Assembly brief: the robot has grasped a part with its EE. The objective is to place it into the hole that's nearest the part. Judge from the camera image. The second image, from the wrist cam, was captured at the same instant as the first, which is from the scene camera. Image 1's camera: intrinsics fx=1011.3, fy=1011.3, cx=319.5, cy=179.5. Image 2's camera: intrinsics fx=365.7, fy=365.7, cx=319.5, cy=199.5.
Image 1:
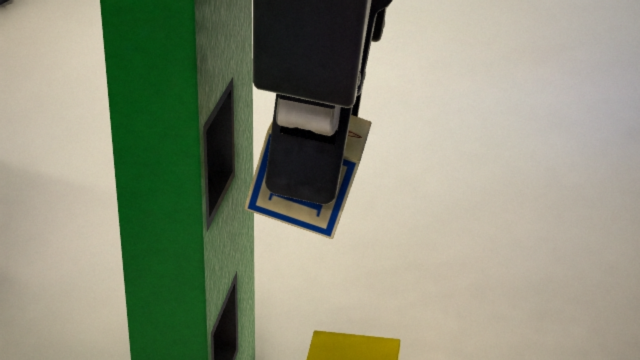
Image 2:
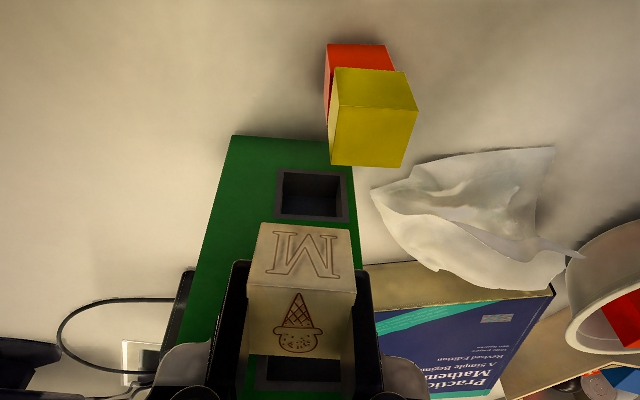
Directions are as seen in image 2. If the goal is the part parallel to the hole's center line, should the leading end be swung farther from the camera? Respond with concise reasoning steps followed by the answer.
If it were straight, the part would be seen about 26° from end-on
It's seen about 41° from end-on
Its tail end leans 41 - 26 = 15° farther from the camera, so its leading end points closer to the camera
=> Yes
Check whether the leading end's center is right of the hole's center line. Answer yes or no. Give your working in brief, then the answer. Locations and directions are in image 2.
Leading end at x=296, y=319, hole at x=310, y=337
Gap along the axis ≈ 13.4 mm
Pushed straight in, it lands at x=294, y=336
Its miss has a component of 15.3 px left
Scale that way ≈ 2.71 px/mm
Offset = 15.3 / 2.71 = 5.6 mm
=> No
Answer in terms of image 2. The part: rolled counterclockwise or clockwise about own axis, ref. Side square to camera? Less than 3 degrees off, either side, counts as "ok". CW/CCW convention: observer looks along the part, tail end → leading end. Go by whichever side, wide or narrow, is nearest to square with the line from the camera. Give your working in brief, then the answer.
Across its leading end, its midline runs from x=253, y=316 to x=340, y=322
Square to the camera, that would run from x=253, y=315 to x=340, y=323
So it's rolled about 2° counterclockwise
=> ok
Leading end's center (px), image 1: x=265, y=149
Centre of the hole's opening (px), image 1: x=220, y=152
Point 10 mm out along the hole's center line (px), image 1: x=251, y=155
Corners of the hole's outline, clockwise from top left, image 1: x=230, y=89, x=232, y=171, x=209, y=218, x=206, y=131
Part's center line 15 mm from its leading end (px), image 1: x=310, y=165
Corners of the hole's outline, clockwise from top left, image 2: x=271, y=299, x=348, y=302, x=354, y=382, x=264, y=380
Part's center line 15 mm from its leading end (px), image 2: x=300, y=287
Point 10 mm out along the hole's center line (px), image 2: x=312, y=325
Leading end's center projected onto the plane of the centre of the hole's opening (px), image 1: x=224, y=145
